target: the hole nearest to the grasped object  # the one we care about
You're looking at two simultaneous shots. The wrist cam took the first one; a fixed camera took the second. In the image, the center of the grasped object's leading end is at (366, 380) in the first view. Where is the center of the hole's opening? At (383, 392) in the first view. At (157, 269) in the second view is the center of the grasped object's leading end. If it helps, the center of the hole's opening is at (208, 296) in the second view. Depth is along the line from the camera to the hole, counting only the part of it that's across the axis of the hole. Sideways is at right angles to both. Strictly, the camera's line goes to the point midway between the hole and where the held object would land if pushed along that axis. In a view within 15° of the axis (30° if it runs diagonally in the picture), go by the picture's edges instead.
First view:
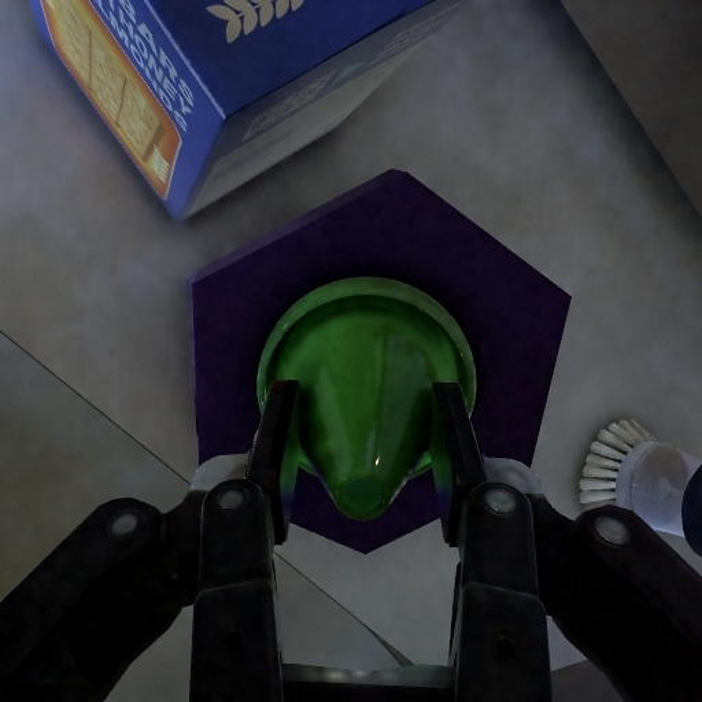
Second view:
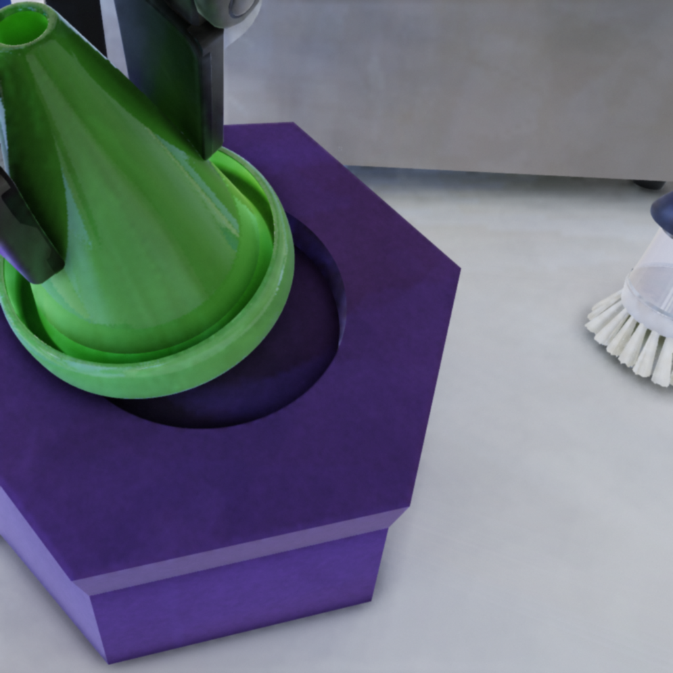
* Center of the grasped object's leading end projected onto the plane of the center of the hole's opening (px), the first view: (361, 369)
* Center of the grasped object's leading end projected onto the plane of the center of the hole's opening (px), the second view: (160, 290)

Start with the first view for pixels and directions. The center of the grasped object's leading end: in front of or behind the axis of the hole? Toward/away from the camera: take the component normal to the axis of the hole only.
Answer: In front

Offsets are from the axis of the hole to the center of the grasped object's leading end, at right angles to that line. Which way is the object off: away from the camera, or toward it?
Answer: toward

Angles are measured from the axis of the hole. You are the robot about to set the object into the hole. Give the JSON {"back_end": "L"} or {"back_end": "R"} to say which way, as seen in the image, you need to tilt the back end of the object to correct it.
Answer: {"back_end": "R"}

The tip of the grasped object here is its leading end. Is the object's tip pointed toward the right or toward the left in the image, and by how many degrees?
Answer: Toward the right, 8.2°
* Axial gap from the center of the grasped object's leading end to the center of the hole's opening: 9.5 mm
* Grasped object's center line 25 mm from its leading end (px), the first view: (365, 411)

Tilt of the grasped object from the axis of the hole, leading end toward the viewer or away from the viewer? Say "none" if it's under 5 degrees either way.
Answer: Away

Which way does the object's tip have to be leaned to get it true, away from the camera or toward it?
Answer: Toward
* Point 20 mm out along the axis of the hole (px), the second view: (207, 250)
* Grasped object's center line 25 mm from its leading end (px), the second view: (124, 208)

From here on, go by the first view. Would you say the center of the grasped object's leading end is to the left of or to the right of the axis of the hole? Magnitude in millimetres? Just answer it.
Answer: 3.7 mm left

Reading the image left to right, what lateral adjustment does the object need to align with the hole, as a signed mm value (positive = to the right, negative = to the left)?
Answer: +3.7 mm
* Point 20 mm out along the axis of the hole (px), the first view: (396, 420)
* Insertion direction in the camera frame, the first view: [-0.15, -0.37, 0.91]
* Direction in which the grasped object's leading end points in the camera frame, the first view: [0.04, -0.30, 0.95]

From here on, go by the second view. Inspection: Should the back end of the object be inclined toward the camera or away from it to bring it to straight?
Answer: The back end should be inclined 3.0° away from the camera.

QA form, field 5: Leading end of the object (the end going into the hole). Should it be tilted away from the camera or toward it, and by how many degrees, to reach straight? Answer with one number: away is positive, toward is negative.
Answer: -3.0°
